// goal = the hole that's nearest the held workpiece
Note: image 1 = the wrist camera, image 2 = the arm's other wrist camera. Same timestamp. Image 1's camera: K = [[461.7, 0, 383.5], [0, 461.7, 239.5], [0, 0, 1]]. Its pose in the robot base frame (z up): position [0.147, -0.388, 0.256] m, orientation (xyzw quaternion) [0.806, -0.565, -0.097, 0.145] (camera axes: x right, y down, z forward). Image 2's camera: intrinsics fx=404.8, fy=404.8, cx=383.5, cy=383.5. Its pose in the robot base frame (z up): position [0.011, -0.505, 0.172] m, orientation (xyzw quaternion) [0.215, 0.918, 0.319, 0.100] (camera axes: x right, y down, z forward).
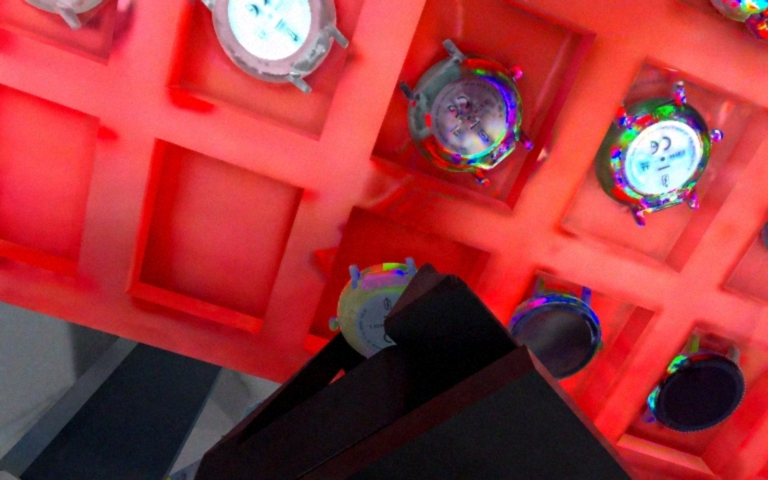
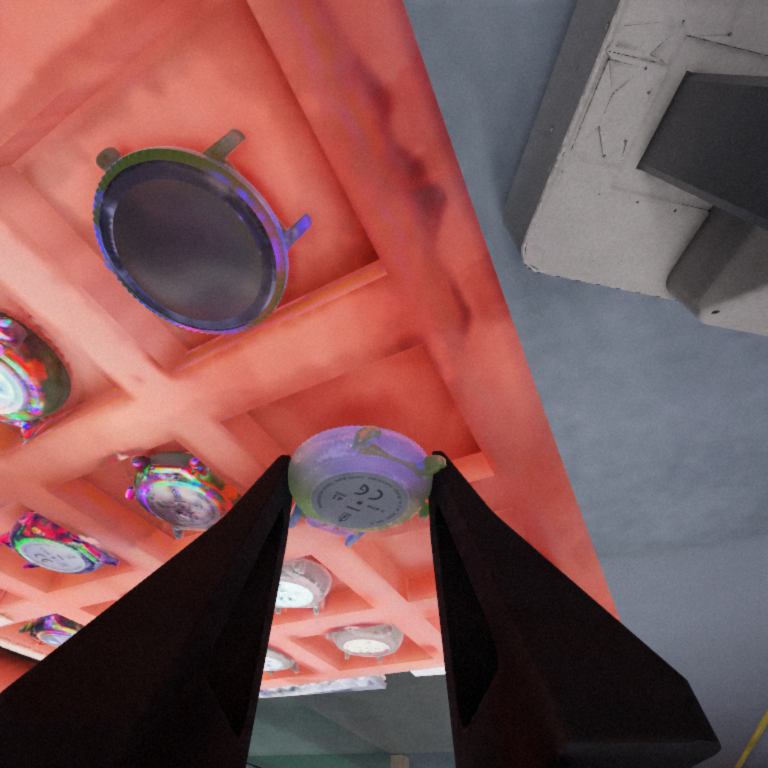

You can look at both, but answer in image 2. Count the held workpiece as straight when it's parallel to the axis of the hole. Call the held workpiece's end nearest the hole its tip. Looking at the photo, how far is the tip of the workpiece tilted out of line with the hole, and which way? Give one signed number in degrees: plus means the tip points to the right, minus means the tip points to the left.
-3°
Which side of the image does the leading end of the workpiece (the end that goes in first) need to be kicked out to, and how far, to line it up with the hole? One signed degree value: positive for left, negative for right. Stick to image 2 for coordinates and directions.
-3°
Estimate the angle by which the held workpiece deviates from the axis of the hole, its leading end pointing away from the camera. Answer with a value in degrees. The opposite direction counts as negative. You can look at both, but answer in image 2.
-1
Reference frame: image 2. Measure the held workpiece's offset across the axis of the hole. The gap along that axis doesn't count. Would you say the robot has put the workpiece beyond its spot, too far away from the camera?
Yes
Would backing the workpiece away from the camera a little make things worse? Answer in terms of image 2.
Yes
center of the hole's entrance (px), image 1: (393,302)
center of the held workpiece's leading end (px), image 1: (392,309)
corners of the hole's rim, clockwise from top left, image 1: (352,204), (492,252), (428,386), (302,347)
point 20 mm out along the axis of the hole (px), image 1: (395,327)
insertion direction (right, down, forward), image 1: [-0.01, -0.34, 0.94]
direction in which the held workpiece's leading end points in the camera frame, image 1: [0.04, -0.37, 0.93]
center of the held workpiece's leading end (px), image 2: (361,470)
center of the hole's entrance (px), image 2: (362,449)
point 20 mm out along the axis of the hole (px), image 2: (356,504)
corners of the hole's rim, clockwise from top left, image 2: (218,421), (423,339), (495,476), (322,521)
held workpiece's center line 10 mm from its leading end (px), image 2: (360,499)
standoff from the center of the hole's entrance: 8 mm
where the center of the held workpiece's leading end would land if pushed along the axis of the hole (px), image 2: (363,451)
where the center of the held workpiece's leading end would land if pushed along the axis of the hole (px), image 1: (391,301)
